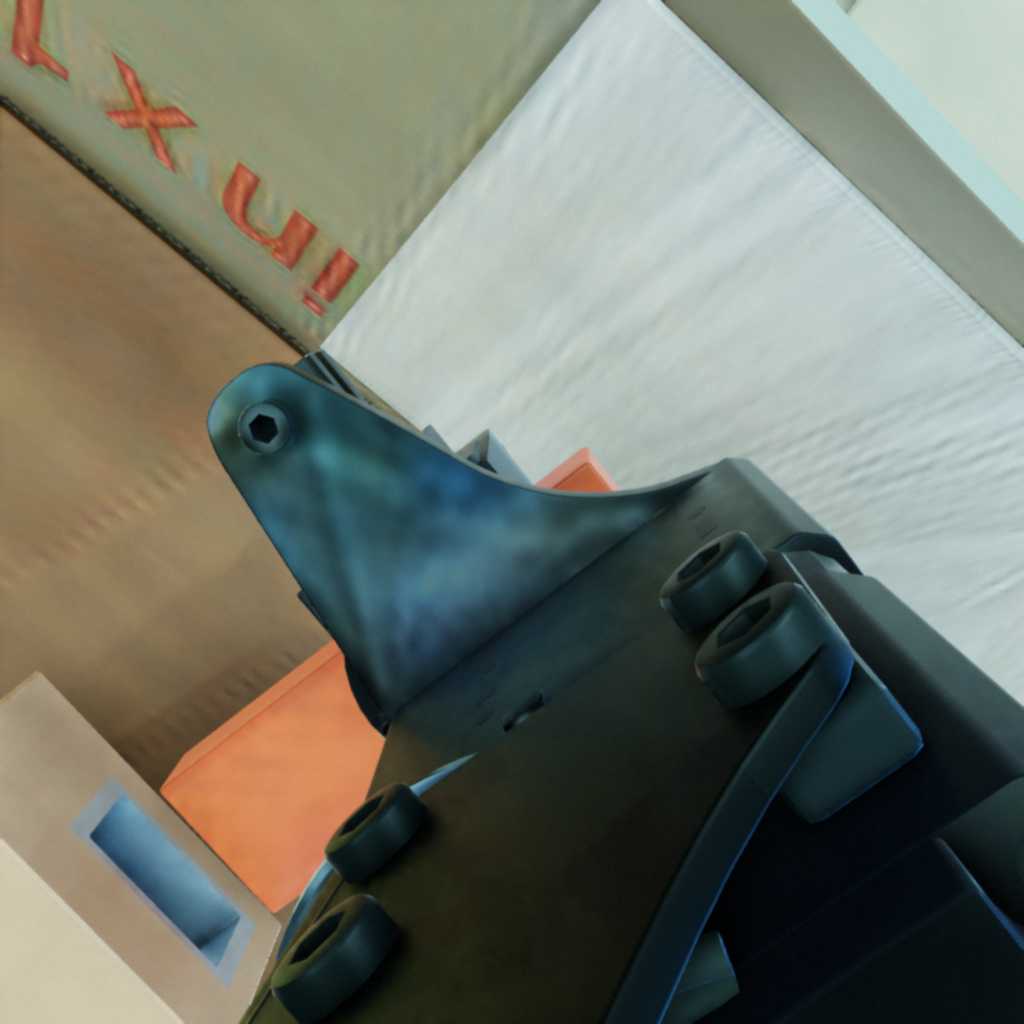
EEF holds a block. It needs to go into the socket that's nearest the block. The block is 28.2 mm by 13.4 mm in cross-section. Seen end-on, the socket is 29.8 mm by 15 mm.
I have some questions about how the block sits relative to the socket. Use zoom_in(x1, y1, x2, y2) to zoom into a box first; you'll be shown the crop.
zoom_in(0, 574, 450, 1024)
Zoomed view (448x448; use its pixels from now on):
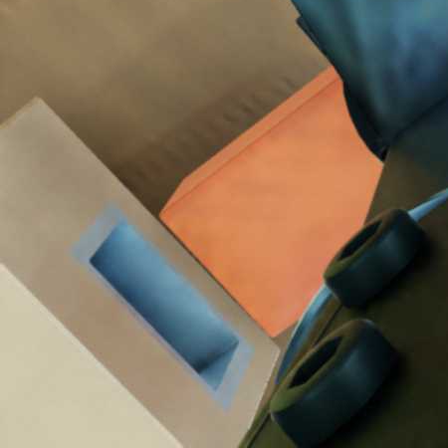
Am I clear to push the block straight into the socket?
No. Move the block 4.4 mm toward the camera. Then guide it straight in.
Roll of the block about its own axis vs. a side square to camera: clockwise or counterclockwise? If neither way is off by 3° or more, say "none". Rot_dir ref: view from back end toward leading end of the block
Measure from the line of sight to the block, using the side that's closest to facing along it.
Counterclockwise
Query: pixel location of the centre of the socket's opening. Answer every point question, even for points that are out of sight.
(167, 303)
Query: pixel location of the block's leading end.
(225, 258)
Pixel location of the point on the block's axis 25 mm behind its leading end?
(337, 174)
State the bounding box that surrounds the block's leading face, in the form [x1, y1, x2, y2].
[156, 179, 289, 340]
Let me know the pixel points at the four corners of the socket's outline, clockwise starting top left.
(122, 218), (239, 340), (216, 392), (88, 261)
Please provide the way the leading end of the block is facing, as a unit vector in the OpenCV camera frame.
[-0.78, 0.60, 0.17]
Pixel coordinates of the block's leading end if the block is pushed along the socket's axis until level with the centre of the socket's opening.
(180, 294)
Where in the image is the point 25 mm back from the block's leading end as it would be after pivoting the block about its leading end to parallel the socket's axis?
(336, 170)
